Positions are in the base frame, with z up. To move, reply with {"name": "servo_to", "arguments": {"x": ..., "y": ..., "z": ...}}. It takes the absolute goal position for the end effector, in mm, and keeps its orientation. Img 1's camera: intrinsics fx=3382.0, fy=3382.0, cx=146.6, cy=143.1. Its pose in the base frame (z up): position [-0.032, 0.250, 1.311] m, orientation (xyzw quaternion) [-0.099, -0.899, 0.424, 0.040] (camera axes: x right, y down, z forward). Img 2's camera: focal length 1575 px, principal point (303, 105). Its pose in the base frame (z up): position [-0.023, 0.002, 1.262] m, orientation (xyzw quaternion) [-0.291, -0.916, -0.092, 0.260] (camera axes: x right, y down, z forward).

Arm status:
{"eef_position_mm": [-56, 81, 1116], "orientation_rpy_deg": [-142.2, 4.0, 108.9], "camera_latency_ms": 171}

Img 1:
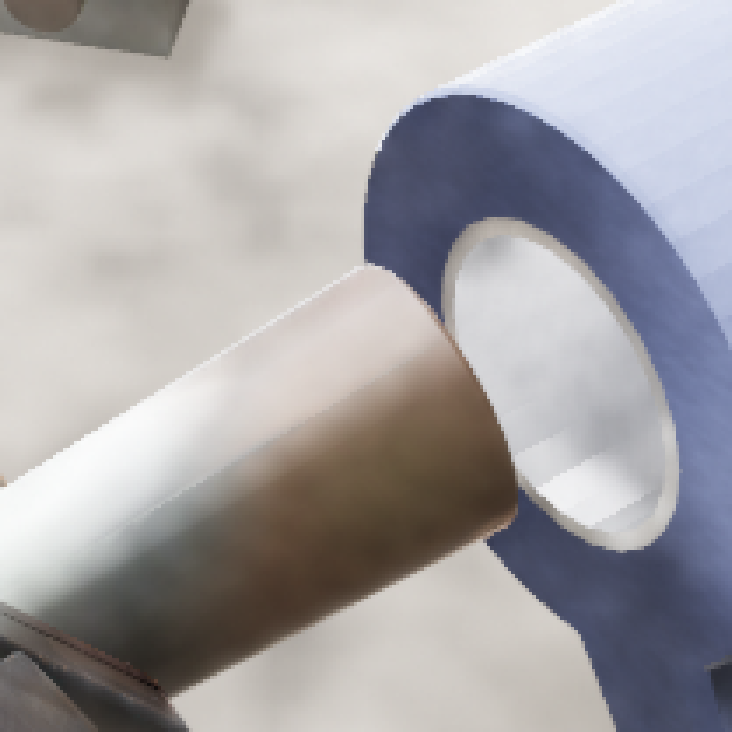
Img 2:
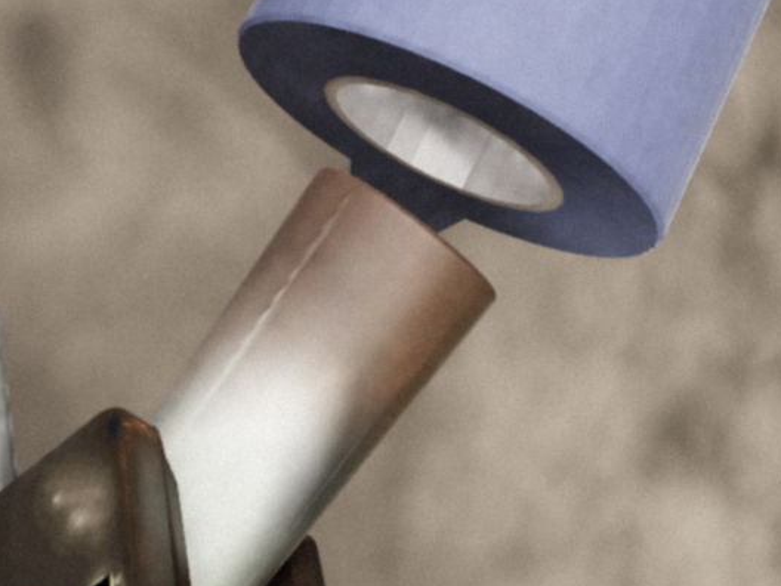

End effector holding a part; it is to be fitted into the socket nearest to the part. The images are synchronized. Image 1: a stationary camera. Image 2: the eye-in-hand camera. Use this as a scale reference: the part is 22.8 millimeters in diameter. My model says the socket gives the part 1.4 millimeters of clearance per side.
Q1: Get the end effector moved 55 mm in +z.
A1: {"name": "servo_to", "arguments": {"x": -56, "y": 81, "z": 1171}}
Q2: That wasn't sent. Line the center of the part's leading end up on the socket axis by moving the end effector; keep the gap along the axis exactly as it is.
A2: {"name": "servo_to", "arguments": {"x": -57, "y": 82, "z": 1112}}
